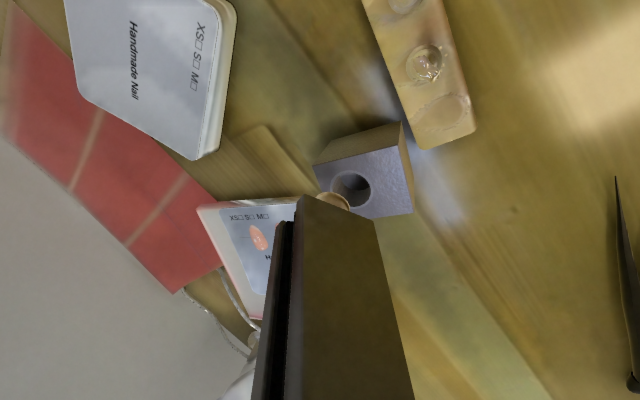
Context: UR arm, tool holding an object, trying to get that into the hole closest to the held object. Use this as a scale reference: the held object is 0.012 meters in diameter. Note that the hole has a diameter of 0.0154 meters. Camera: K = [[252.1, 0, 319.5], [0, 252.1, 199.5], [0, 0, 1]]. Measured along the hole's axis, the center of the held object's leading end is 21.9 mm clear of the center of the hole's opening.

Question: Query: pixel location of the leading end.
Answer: [331, 207]

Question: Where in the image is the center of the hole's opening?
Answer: [351, 190]

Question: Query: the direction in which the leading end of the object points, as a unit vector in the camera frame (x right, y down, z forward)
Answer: [0.28, -0.59, 0.76]

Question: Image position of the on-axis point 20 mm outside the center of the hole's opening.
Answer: [339, 219]

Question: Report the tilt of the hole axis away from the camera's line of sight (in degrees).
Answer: 31 degrees

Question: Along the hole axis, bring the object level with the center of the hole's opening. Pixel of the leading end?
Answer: [345, 176]

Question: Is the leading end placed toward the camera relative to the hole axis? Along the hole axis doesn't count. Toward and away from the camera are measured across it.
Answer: yes

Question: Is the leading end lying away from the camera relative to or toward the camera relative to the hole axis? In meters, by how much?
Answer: toward, 0.0047 m

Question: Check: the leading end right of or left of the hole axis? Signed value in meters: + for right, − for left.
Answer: -0.0040

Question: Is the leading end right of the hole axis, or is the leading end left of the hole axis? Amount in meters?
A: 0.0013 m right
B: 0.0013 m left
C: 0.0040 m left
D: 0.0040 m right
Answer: C

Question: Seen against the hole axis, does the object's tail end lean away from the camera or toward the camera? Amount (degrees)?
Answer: away, 5 degrees

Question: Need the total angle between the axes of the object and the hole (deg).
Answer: 5 degrees
